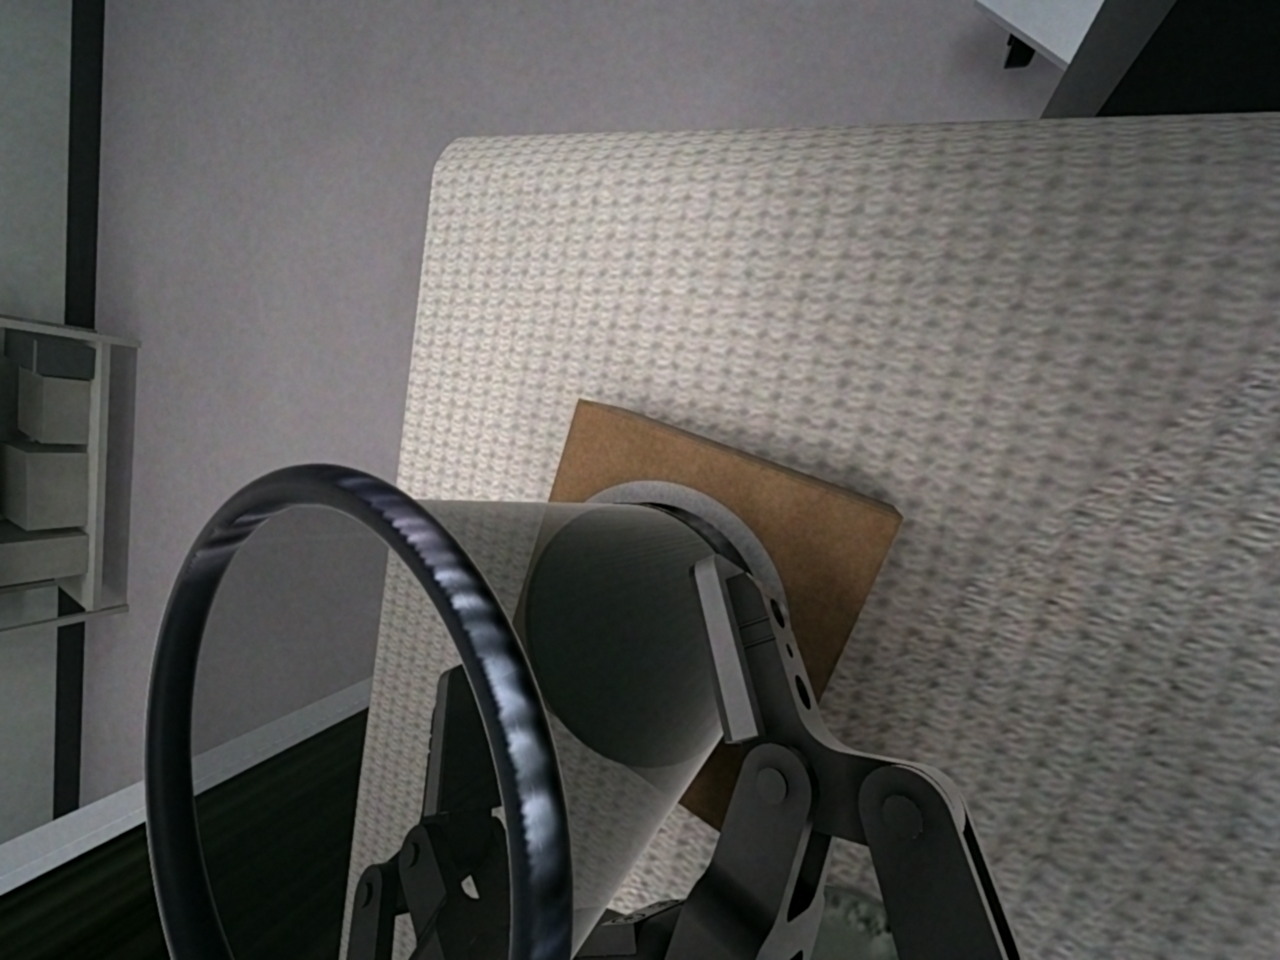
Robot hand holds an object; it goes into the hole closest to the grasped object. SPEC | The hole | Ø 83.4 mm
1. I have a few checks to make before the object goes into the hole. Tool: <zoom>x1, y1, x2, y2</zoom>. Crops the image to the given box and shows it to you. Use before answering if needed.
<zoom>120, 170, 910, 960</zoom>
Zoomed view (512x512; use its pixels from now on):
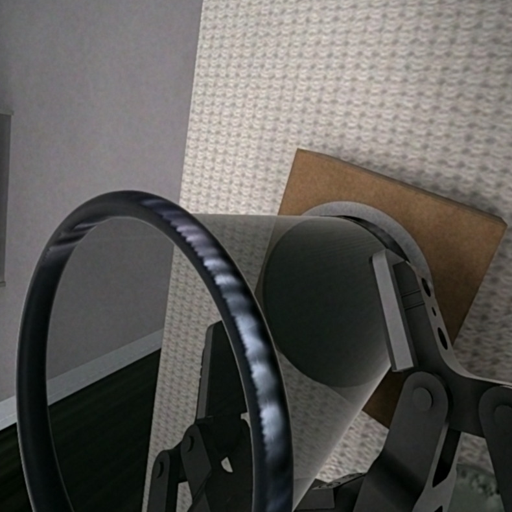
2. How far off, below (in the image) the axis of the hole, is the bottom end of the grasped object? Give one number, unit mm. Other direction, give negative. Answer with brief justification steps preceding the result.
Leading end at [330, 297], hole at [344, 287]
Gap along the axis ≈ 24.0 mm
Pushed straight in, it lands at [348, 283]
Its miss has a component of 5.3 px toward the top of the picture
Scale that way ≈ 1.72 px/mm
Offset = 5.3 / 1.72 = 3.1 mm
So: -3.1
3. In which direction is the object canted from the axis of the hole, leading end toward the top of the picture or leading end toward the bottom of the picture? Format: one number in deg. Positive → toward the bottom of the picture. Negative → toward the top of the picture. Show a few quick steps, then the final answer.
Leading end at [330, 297]
50 mm back along its center line: [261, 330]
If it were straight, that would be at [266, 345]
The difference has a component of 13.1 px toward the top of the picture
At about 2.81 px/mm, that's 13.1 / 2.81 = 4.7 mm
Its rear end leans asin(4.7 / 50) = 5° that way, so its leading end points toward the bottom of the picture
So: +5
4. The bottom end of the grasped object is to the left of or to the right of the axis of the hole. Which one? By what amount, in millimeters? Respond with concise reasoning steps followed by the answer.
Leading end at [330, 297], hole at [344, 287]
Gap along the axis ≈ 24.0 mm
Pushed straight in, it lands at [348, 283]
Its miss has a component of 4.8 px to the right
Scale that way ≈ 1.63 px/mm
Offset = 4.8 / 1.63 = 2.9 mm
So: 2.9 mm right
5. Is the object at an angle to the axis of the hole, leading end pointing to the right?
Yes
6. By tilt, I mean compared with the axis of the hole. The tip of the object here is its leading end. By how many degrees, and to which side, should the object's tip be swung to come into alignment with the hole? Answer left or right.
3 degrees, left
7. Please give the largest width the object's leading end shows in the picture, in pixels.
171
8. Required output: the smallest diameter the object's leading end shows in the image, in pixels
141
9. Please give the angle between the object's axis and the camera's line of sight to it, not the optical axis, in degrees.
32
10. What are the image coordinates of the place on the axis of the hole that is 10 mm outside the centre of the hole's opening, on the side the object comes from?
[336, 293]
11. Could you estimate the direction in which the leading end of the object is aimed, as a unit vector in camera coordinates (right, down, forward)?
[0.46, 0.05, 0.89]
